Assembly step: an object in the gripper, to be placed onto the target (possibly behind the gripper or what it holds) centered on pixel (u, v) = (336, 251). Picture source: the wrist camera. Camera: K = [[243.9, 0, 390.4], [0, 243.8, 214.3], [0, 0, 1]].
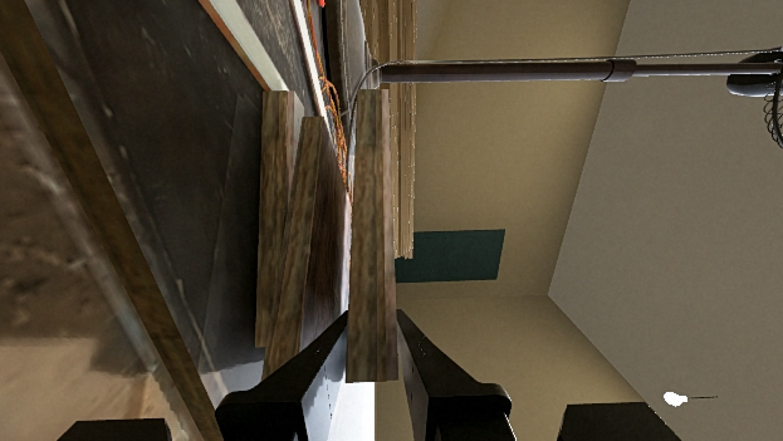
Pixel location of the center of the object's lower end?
(363, 241)
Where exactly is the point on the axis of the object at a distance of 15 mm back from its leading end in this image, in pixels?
(378, 240)
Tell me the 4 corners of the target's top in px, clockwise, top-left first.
(324, 115), (351, 205), (346, 353), (295, 381)
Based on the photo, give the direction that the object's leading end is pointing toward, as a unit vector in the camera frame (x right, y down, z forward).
[-1.00, 0.01, -0.03]
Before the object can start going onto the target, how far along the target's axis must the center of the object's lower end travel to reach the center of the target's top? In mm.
32 mm
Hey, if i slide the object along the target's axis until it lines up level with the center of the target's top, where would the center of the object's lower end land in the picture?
(331, 242)
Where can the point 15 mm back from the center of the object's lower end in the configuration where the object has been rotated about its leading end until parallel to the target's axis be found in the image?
(378, 240)
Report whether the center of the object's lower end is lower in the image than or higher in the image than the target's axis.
Higher
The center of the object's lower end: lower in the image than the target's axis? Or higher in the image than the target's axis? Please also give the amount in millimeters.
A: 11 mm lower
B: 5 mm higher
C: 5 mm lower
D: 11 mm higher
D
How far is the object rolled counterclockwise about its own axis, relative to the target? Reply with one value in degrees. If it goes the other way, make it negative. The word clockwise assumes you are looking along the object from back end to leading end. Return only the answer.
0.2
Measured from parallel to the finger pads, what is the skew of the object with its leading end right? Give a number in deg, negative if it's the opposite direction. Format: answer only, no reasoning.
-89.6
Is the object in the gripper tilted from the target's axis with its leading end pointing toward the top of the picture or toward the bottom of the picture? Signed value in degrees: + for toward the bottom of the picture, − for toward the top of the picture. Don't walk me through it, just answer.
-0.7
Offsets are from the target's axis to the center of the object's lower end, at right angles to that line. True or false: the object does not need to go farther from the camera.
False
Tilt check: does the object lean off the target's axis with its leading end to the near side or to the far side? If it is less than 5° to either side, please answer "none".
none
